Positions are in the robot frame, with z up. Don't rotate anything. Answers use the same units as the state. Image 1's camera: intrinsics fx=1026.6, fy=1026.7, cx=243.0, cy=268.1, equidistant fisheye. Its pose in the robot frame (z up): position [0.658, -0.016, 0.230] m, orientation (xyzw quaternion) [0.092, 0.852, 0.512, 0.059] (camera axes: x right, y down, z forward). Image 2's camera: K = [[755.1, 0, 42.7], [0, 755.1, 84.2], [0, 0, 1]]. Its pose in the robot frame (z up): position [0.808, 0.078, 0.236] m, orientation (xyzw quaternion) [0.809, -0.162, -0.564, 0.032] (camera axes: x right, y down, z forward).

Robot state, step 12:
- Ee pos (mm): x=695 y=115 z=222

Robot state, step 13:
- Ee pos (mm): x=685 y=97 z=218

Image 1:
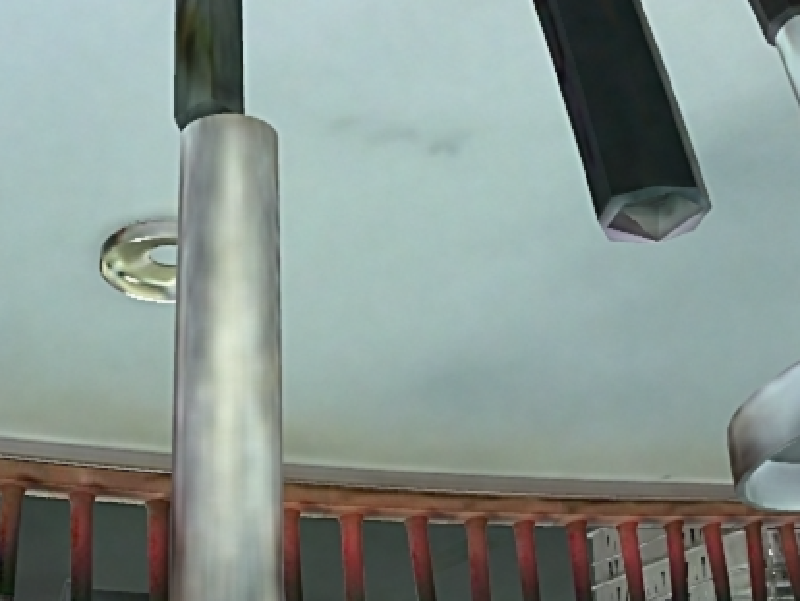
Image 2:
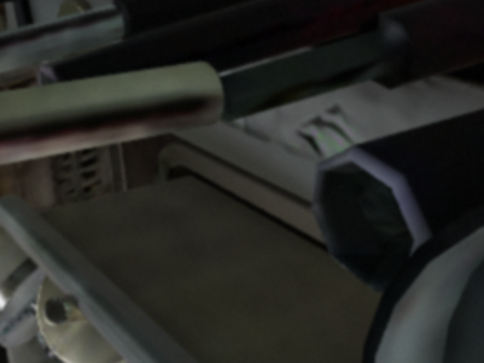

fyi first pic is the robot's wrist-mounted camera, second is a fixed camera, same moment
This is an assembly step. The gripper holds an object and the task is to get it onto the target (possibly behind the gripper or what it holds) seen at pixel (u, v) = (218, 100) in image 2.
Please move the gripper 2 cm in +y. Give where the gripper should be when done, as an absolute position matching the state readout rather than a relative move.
x=685 y=117 z=218
